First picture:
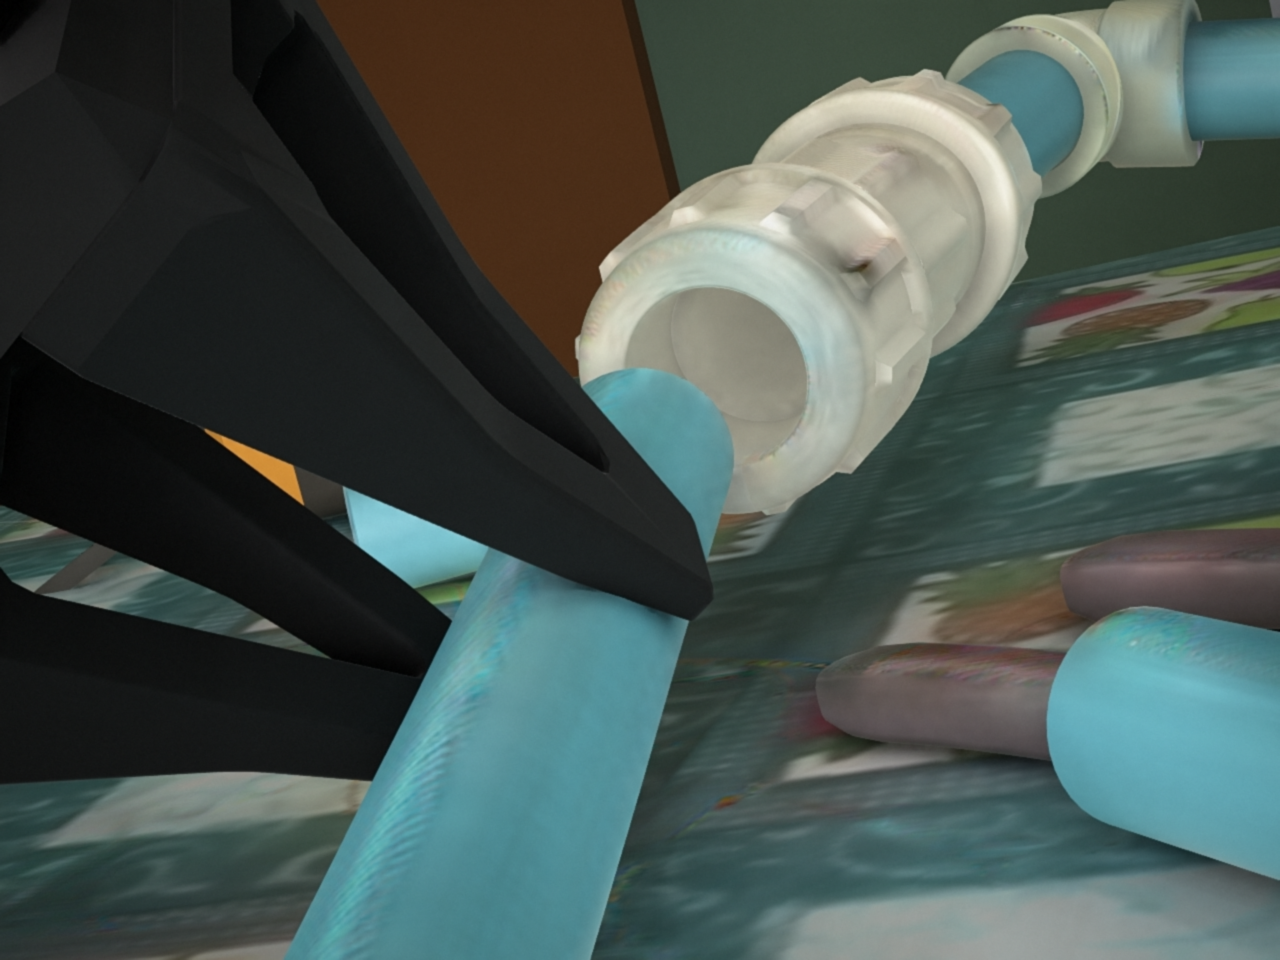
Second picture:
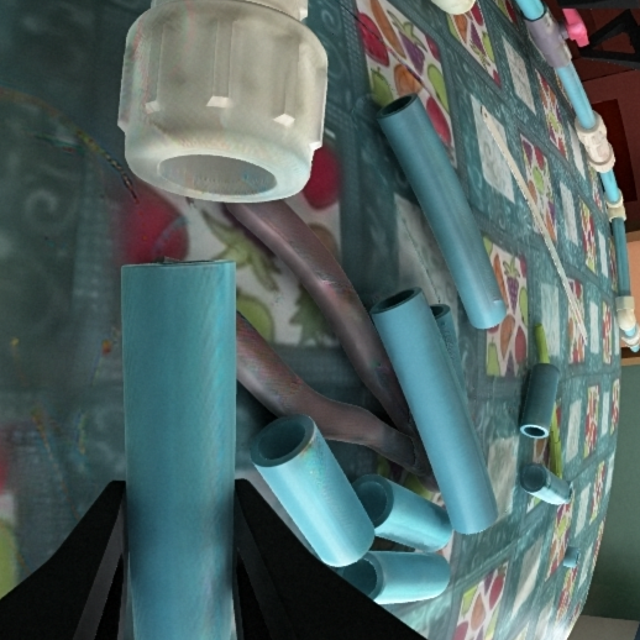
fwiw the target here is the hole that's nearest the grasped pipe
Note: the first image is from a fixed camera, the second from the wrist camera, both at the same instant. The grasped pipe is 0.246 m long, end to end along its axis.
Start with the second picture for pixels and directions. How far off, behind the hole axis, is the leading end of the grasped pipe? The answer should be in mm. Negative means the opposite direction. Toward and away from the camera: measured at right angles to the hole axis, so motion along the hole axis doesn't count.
0
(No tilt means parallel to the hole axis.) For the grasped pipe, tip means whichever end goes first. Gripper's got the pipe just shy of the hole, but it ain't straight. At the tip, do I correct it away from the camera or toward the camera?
Away
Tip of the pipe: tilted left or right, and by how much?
Left by 7°
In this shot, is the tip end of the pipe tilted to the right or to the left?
It's tilted to the left.
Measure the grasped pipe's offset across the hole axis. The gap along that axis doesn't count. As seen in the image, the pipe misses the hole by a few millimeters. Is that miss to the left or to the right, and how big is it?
To the left, 5 mm
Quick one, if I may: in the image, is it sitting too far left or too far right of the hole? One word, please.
left
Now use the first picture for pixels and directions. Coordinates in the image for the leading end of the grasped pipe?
(641, 454)
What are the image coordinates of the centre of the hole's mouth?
(714, 378)
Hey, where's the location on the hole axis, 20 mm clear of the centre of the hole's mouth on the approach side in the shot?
(658, 429)
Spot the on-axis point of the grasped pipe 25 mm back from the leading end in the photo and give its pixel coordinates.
(610, 532)
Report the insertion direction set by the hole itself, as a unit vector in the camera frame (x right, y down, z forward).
[0.34, -0.32, 0.89]
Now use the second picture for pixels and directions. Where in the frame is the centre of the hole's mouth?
(216, 177)
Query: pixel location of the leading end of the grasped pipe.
(178, 259)
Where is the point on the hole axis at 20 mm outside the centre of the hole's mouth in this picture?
(205, 281)
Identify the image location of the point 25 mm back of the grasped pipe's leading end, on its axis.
(179, 393)
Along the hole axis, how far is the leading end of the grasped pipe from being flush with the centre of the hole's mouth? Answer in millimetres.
16 mm
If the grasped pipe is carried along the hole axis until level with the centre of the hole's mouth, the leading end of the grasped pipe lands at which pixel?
(188, 174)
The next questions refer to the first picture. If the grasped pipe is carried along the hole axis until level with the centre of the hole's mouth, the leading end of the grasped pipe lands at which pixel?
(688, 410)
